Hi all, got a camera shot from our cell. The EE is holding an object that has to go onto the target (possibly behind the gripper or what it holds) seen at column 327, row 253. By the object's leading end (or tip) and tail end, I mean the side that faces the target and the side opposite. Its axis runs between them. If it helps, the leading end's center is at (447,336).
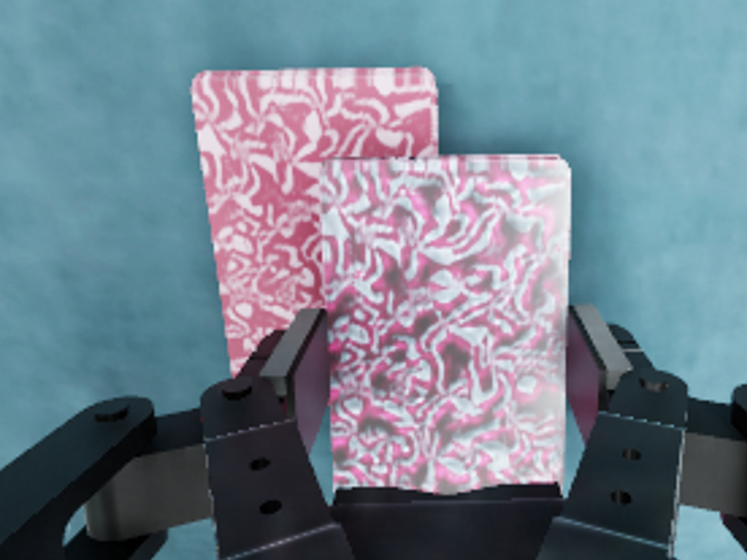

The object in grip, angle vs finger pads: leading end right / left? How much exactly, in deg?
Can't tell exactly from this view: probably between 12 deg left and 35 deg right. A closer look or another angle would help.
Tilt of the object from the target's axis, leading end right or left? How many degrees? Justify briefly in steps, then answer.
Leading end at (447,336)
10 mm back along its center line: (446,353)
If it were straight, that would be at (446,358)
The difference has a component of 1.1 px left
At about 4.29 px/mm, that's 1.1 / 4.29 = 0.3 mm
Its tail end leans asin(0.3 / 10) = 2° that way, so its leading end points right
Answer: right, 2 deg
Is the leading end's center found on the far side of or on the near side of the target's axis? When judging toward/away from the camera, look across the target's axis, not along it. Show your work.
Leading end at (447,336), target at (327,253)
Gap along the axis ≈ 12.9 mm
Pushed straight on, it lands at (447,312)
Its miss has a component of 32.0 px to the far side
Scale that way ≈ 3.5 px/mm
Offset = 32.0 / 3.5 = 9.1 mm
Answer: far side
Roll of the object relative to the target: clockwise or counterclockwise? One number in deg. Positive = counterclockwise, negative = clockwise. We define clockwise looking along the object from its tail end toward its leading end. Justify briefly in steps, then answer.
Across its leading end, its midline runs from (329,339) to (563,334)
Matched to the target, that would run from (329,340) to (563,333)
So it's rolled about 0°
Answer: 0
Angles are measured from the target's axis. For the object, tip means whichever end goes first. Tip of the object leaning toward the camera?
No
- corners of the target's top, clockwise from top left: (185,76), (437,72), (446,402), (234,408)
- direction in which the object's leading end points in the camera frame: [-0.04, -0.17, 0.99]
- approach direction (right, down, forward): [-0.03, -0.29, 0.96]
